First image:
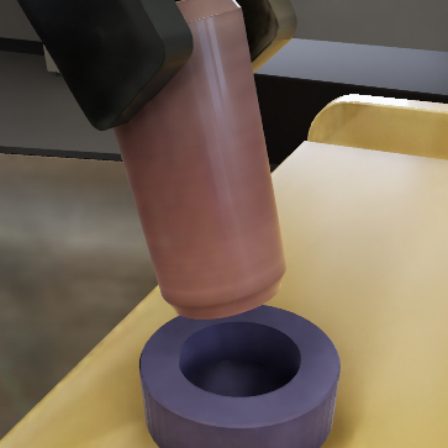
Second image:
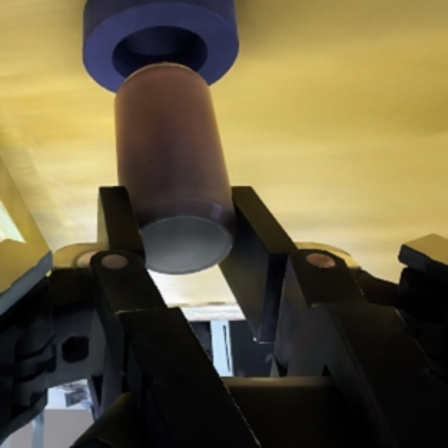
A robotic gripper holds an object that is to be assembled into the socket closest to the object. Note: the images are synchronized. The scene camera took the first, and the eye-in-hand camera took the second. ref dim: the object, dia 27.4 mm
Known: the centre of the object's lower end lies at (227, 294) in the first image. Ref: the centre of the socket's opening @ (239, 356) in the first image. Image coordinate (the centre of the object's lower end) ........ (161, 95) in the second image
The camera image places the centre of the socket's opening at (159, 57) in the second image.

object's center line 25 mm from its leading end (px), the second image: (169, 157)
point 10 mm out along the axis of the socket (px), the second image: (160, 84)
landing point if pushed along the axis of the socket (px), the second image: (158, 51)
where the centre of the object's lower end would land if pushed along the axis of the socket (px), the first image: (227, 353)

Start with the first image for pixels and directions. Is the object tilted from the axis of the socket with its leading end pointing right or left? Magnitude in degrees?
12° right

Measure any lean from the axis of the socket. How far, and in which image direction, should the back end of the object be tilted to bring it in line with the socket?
12° to the right

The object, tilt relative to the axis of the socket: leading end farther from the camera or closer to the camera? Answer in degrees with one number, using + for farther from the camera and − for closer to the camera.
-10

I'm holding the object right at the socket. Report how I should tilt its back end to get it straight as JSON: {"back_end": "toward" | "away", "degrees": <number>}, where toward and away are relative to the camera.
{"back_end": "toward", "degrees": 10}

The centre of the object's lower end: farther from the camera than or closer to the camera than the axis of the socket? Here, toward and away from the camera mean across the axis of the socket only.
farther

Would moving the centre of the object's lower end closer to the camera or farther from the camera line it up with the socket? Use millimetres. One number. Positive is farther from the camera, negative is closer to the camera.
-1.3

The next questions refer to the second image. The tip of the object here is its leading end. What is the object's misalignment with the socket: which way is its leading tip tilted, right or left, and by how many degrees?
Left, 3 degrees

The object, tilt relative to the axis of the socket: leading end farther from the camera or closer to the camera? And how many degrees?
15° farther

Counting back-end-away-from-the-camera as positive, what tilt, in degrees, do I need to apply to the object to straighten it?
15 degrees
